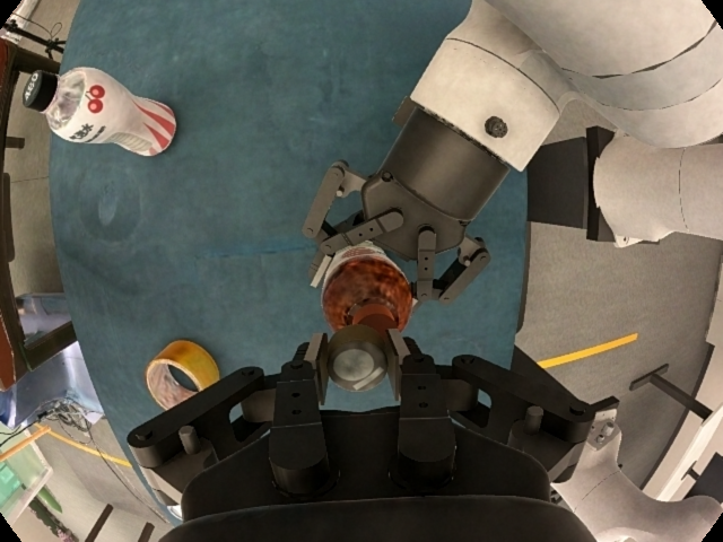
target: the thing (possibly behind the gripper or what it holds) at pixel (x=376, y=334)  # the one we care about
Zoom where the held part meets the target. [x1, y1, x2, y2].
[280, 260, 420, 400]
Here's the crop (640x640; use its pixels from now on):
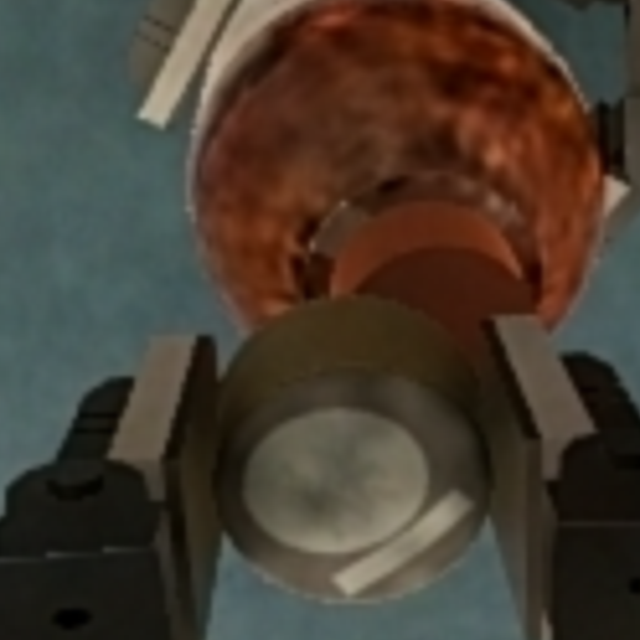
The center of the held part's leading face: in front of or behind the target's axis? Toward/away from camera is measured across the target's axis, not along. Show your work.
Leading end at [349, 416], target at [439, 341]
Gap along the axis ≈ 10.2 mm
Pushed straight on, it lands at [344, 378]
Its miss has a component of 16.5 px away from the viewer
Scale that way ≈ 7.36 px/mm
Offset = 16.5 / 7.36 = 2.2 mm
Answer: Behind
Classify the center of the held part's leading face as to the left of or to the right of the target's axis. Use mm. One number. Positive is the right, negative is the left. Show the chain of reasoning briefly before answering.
Leading end at [349, 416], target at [439, 341]
Gap along the axis ≈ 10.2 mm
Pushed straight on, it lands at [344, 378]
Its miss has a component of 100.7 px to the left
Scale that way ≈ 8.24 px/mm
Offset = 100.7 / 8.24 = 12.2 mm
Answer: -12.2
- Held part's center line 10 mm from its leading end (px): [352, 458]
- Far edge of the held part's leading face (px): [375, 526]
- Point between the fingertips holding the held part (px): [350, 427]
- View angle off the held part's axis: 27°
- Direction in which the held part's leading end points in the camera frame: [-0.05, -0.21, 0.98]
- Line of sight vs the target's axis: 25°
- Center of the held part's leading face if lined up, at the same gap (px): [450, 377]
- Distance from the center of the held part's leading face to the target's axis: 12.4 mm
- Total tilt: 2°
